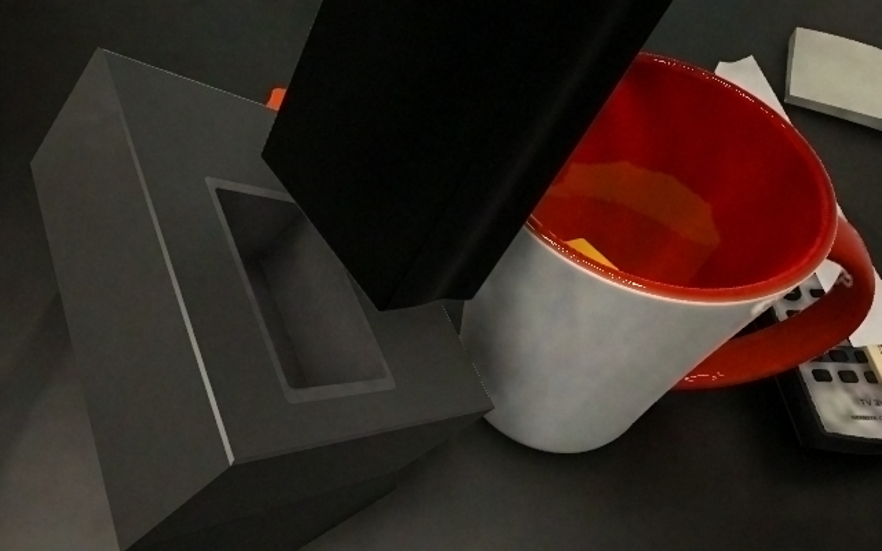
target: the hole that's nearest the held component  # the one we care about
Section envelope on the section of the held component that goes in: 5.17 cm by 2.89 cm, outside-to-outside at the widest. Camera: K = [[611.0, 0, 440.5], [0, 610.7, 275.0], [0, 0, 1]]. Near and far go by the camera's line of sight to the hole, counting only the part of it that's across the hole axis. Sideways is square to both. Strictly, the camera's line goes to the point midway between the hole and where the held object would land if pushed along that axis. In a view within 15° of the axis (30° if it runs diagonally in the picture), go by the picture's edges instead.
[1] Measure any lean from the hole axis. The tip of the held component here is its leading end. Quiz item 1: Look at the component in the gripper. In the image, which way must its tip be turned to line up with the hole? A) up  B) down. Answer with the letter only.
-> A
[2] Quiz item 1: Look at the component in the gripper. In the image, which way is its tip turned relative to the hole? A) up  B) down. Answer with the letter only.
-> B
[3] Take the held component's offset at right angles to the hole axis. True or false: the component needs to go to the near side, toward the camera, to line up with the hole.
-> True
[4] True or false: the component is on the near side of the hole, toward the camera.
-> False
